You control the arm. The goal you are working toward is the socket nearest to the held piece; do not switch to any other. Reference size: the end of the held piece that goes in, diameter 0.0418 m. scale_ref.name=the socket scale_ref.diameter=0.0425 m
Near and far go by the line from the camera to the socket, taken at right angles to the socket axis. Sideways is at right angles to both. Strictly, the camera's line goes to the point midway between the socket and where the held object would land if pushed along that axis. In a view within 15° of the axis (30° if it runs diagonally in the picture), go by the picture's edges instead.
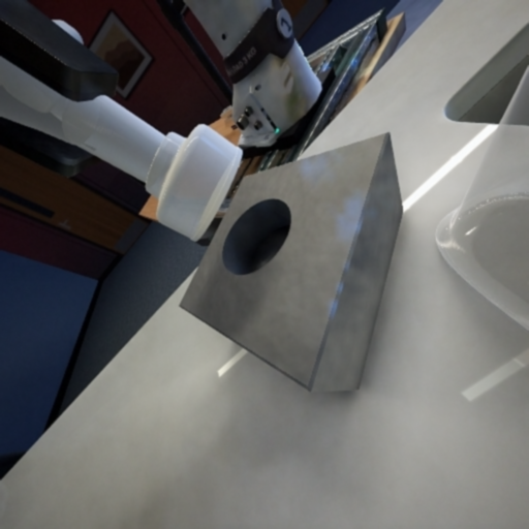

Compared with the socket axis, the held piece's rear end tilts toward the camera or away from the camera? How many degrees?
14° away
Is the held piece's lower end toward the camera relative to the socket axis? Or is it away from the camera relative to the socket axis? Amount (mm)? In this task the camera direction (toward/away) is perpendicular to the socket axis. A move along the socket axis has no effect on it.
5 mm away
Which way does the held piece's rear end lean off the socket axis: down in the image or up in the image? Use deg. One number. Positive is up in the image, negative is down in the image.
-11
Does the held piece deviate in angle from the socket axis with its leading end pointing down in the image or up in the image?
up
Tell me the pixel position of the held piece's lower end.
(216, 197)
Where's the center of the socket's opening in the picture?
(253, 234)
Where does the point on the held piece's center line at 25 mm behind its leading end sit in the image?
(154, 159)
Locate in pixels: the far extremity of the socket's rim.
(236, 220)
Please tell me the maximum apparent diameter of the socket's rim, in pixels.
89
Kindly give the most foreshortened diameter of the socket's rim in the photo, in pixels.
52
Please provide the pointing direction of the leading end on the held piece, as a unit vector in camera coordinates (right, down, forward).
[0.80, 0.39, 0.46]
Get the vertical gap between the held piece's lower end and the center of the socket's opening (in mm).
23
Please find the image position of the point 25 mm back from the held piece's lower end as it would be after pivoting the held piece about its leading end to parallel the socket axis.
(159, 147)
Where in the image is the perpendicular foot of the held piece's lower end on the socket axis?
(216, 204)
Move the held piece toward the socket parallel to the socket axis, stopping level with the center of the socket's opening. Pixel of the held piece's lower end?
(251, 227)
